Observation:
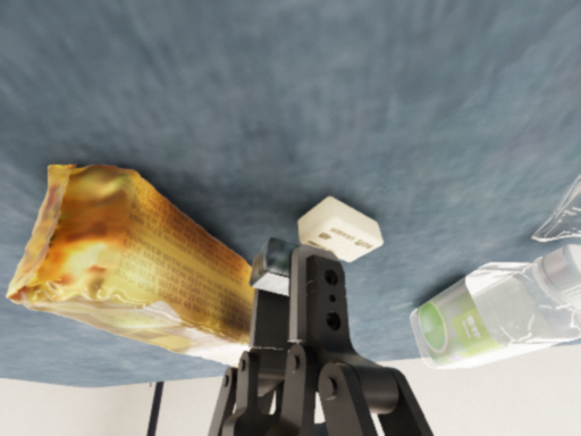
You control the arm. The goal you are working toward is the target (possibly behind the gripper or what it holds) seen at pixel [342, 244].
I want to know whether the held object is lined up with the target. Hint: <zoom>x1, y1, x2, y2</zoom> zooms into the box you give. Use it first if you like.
<zoom>180, 100, 460, 380</zoom>
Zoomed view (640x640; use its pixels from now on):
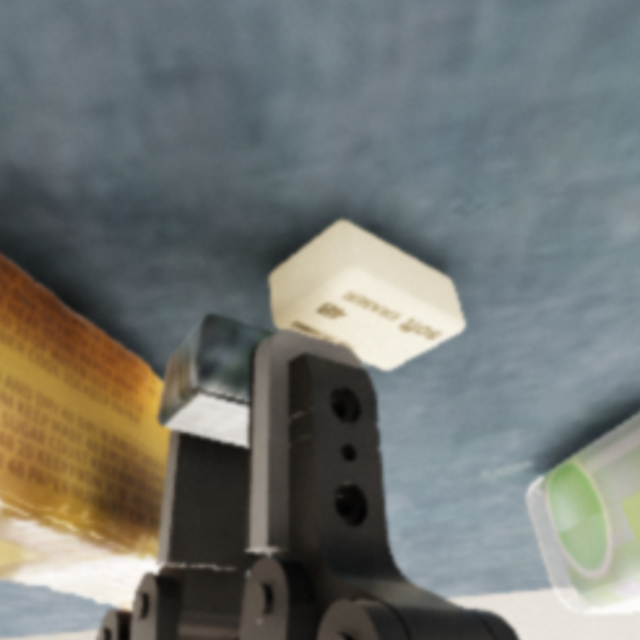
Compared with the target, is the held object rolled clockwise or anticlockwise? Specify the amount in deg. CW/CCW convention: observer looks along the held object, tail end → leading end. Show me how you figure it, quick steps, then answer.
Across its leading end, its midline runs from (186, 333) to (335, 376)
Matched to the target, that would run from (196, 326) to (322, 382)
So it's rolled about 15° anticlockwise
=> 15° anticlockwise
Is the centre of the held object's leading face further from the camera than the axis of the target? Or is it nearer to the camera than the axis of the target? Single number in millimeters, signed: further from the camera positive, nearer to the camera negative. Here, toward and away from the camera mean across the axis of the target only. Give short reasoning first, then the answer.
Leading end at (263, 356), target at (371, 329)
Gap along the axis ≈ 8.3 mm
Pushed straight on, it lands at (261, 323)
Its miss has a component of 18.9 px nearer to the camera
Scale that way ≈ 2.33 px/mm
Offset = 18.9 / 2.33 = 8.1 mm
=> -8.1
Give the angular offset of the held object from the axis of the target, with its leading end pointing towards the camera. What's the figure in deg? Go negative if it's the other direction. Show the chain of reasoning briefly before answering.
Leading end at (263, 356)
10 mm back along its center line: (258, 399)
If it were straight, that would be at (266, 398)
The difference has a component of 1.2 px further from the camera
At about 2.21 px/mm, that's 1.2 / 2.21 = 0.5 mm
Its tail end leans asin(0.5 / 10) = 3° that way, so its leading end points nearer to the camera
=> 3
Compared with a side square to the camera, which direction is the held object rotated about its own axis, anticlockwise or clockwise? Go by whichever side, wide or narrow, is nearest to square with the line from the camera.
clockwise
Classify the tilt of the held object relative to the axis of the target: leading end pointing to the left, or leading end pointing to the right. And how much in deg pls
10° right
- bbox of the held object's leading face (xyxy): [167, 306, 368, 395]
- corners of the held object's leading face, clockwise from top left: (208, 306), (368, 355), (306, 395), (167, 356)
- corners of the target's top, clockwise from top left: (270, 328), (351, 271), (469, 330), (387, 374)
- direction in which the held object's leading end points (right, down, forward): [0.11, -0.83, 0.55]
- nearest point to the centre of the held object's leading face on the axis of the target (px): (378, 361)
